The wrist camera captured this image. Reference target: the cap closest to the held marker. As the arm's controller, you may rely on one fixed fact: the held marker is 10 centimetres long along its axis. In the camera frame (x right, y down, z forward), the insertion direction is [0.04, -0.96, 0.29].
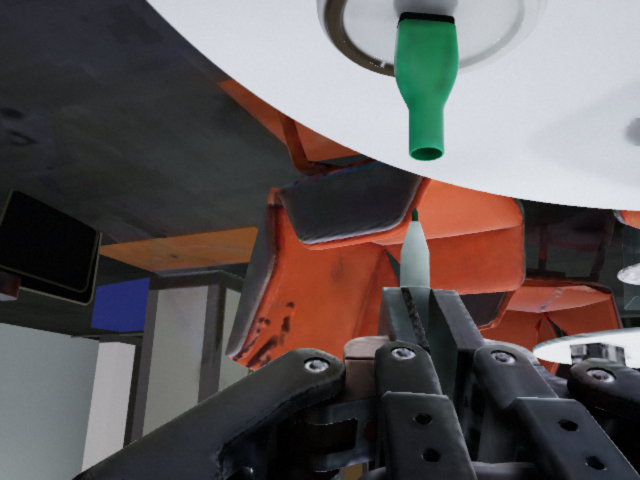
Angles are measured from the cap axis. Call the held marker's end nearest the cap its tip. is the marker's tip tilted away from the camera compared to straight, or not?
no

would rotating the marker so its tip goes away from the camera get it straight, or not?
yes
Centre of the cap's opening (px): [426, 154]
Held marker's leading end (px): [415, 205]
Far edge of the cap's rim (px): [426, 160]
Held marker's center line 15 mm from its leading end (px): [414, 255]
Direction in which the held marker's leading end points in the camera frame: [0.04, -0.98, 0.21]
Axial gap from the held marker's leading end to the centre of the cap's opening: 16.8 mm
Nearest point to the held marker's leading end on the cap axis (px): [427, 205]
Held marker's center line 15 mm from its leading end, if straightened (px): [415, 254]
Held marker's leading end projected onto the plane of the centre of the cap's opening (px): [414, 154]
